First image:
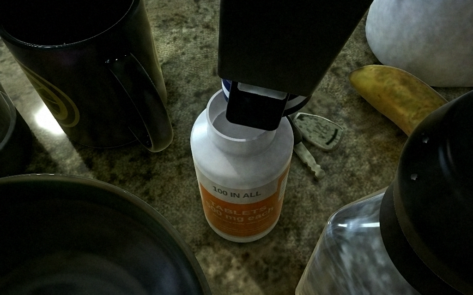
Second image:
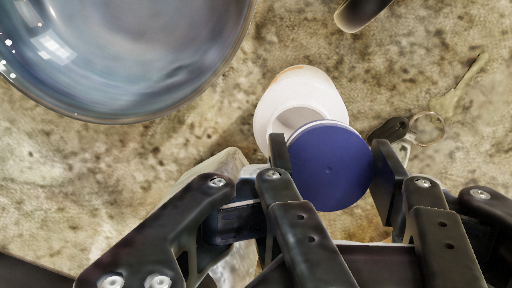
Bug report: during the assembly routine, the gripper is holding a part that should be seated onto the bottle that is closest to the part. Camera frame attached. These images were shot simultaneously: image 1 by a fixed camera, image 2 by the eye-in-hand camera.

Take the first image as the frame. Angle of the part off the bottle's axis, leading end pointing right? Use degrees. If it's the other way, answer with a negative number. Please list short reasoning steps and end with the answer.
Leading end at (267, 86)
10 mm back along its center line: (267, 68)
If it were straight, that would be at (269, 70)
The difference has a component of 1.8 px left
At about 2.38 px/mm, that's 1.8 / 2.38 = 0.8 mm
Its tail end leans asin(0.8 / 10) = 5° that way, so its leading end points right
Final answer: 5
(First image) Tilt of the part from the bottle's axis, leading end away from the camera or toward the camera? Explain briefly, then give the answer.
Leading end at (267, 86)
10 mm back along its center line: (267, 68)
If it were straight, that would be at (269, 70)
The difference has a component of 1.9 px away from the camera
At about 1.77 px/mm, that's 1.9 / 1.77 = 1.1 mm
Its tail end leans asin(1.1 / 10) = 6° that way, so its leading end points toward the camera
Final answer: Toward
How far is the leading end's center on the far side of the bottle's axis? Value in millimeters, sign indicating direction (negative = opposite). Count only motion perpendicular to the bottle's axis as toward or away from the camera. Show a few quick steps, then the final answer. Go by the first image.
The first image: leading end at (267, 86), bottle at (241, 111)
The second image: leading end at (323, 161), bottle at (299, 137)
Let g be the gap along the axis, d the offset away from the first image's camera, and s the offset to the right in the first image
s ≈ 11.0 mm
In the first image it looks 11.0 mm out along the axis: 0.6 g + 0.8 d - 0.04 s = 11.0
In the second image it looks 11.6 mm across the axis (right is positive): 1.0 d + 0.09 s = 11.6
Solving: g = 4.9 mm, d = 10.6 mm
Final answer: 10.6
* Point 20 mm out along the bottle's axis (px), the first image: (241, 80)
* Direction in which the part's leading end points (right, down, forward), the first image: [0.08, 0.62, 0.78]
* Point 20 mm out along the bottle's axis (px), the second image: (299, 149)
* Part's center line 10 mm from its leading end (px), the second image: (327, 167)
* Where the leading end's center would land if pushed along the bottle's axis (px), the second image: (323, 158)
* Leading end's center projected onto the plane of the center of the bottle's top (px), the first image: (267, 93)
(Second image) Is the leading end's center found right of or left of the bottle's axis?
Right
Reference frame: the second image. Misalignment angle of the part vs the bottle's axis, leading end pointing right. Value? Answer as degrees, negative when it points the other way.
-6
